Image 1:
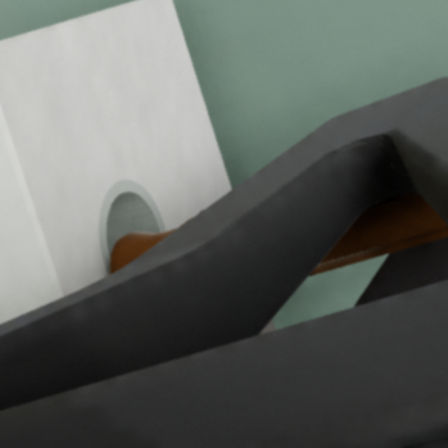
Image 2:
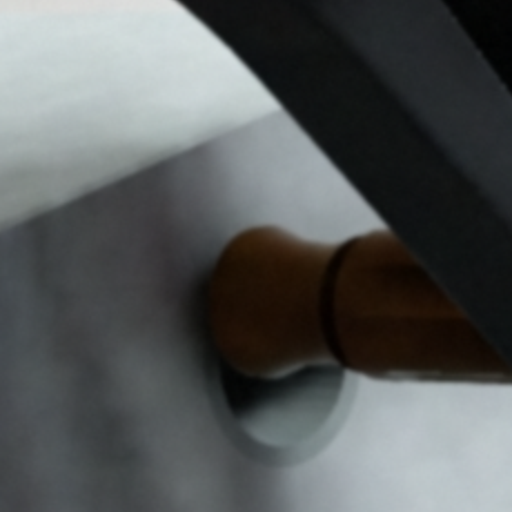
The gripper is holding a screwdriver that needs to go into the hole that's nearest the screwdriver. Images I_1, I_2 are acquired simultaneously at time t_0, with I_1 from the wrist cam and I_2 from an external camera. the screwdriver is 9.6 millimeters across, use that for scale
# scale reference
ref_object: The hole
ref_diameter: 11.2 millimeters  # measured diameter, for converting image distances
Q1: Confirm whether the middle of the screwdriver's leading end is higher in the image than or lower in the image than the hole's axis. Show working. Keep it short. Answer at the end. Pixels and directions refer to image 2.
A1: Leading end at [253, 301], hole at [283, 357]
Gap along the axis ≈ 1.4 mm
Pushed straight in, it lands at [237, 300]
Its miss has a component of 55.1 px up in the image
Scale that way ≈ 15.87 px/mm
Offset = 55.1 / 15.87 = 3.5 mm
Answer: higher
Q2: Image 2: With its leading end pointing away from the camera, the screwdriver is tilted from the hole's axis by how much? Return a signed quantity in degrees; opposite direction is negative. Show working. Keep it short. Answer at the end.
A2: Leading end at [253, 301]
10 mm back along its center line: [376, 304]
If it were straight, that would be at [366, 304]
The difference has a component of 10.7 px away from the camera
At about 11.47 px/mm, that's 10.7 / 11.47 = 0.9 mm
Its tail end leans asin(0.9 / 10) = 5° that way, so its leading end points towards the camera
Answer: -5
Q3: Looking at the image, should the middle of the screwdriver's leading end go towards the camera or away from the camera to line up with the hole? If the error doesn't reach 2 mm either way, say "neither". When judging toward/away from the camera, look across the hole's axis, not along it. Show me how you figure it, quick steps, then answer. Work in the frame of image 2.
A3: Image 2: leading end at [253, 301], hole at [283, 357]
Image 1: leading end at [133, 279], hole at [135, 241]
Let g be the gap along the axis, d the offset away from image 2's camera, and s the offset downward in image 2
s ≈ -3.5 mm
In image 2 it looks -2.1 mm out along the axis: 0.7 g + 0.72 d = -2.1
In image 1 it looks 3.8 mm across the axis (down is positive): -0.99 d + 0.11 s = 3.8
Solving: g = 1.3 mm, d = -4.2 mm
Answer: away
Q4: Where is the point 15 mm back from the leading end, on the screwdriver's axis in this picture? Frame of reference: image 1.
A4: [255, 241]
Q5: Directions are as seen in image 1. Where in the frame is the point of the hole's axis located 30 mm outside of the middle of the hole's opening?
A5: [388, 189]
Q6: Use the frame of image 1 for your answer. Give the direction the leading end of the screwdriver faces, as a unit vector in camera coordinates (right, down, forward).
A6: [-0.87, 0.33, 0.37]
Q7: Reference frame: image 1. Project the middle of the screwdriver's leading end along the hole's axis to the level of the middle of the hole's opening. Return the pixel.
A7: [122, 281]
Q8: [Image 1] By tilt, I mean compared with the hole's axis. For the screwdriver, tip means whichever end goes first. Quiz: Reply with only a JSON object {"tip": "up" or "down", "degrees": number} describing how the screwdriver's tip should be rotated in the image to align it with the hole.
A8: {"tip": "up", "degrees": 5}
